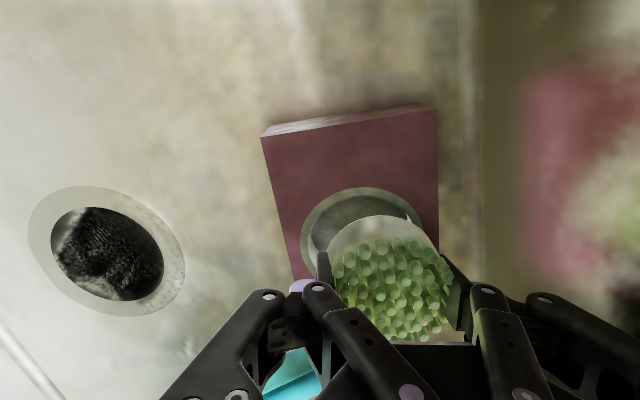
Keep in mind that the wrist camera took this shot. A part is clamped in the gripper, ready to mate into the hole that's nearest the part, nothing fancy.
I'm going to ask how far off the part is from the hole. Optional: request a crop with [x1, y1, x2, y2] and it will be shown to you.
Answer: [240, 100, 460, 320]
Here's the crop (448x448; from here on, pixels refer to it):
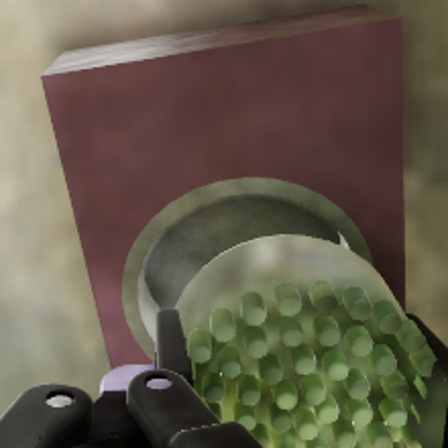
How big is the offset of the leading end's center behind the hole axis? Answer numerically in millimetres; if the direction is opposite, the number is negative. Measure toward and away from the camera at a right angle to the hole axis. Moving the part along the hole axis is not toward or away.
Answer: 7
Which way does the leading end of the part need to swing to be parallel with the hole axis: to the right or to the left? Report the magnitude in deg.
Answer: 1.0° right
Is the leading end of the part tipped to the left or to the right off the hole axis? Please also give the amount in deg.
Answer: 1.0° left
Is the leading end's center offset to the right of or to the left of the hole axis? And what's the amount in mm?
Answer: 7 mm right
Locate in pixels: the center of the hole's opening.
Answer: (247, 295)
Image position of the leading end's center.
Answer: (279, 326)
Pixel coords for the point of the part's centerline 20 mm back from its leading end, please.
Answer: (292, 373)
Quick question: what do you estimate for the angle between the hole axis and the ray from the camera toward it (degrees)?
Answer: 32.1
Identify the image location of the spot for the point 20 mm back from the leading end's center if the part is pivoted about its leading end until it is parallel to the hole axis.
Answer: (291, 373)
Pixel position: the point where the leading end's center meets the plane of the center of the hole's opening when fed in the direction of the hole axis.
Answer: (275, 310)
